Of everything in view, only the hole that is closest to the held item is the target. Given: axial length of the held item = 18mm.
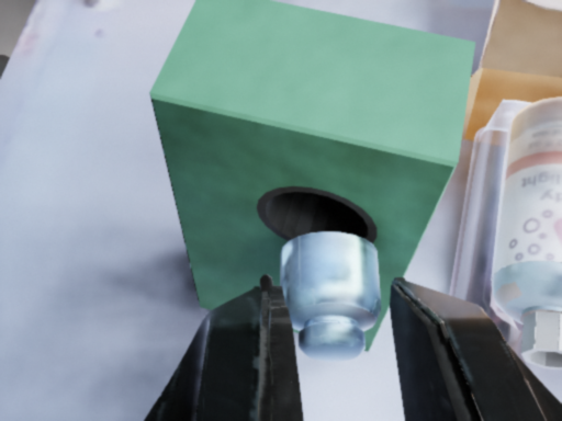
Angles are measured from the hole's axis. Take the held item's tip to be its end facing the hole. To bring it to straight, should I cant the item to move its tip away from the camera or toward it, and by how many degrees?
Tip toward the camera, 2°
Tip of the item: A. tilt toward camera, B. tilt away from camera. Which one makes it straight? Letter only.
A
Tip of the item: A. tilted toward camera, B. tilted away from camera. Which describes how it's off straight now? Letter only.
B
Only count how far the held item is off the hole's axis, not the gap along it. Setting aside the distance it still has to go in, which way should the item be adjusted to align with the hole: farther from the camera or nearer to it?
Nearer
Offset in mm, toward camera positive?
-3 mm
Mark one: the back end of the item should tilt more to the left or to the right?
left
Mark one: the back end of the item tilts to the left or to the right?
right
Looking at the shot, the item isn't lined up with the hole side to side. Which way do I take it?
Left
